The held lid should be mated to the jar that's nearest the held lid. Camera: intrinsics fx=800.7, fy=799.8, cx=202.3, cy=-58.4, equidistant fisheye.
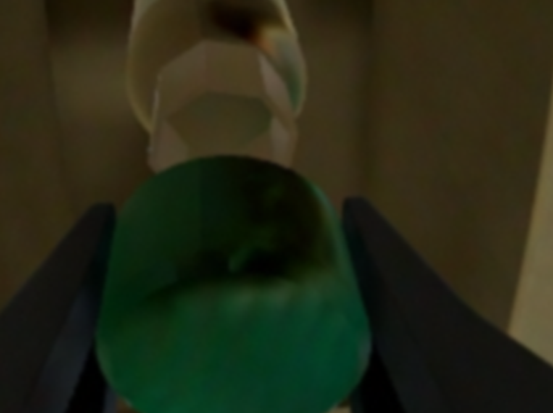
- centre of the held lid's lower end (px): (228,252)
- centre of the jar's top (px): (222,150)
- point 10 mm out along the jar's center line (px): (224,181)
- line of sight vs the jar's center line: 31 deg
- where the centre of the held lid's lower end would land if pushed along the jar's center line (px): (221,134)
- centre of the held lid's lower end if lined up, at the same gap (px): (230,270)
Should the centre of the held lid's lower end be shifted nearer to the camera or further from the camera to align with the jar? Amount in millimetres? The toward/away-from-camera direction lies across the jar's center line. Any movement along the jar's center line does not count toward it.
further, 3.2 mm
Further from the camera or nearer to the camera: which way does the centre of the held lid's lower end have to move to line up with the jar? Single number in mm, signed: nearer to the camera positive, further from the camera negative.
-3.2
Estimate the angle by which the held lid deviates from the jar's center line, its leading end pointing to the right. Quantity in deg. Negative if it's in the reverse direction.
1
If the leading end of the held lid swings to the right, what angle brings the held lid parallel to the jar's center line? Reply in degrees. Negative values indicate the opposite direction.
-1
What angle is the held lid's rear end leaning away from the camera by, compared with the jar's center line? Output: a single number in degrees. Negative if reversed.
-3
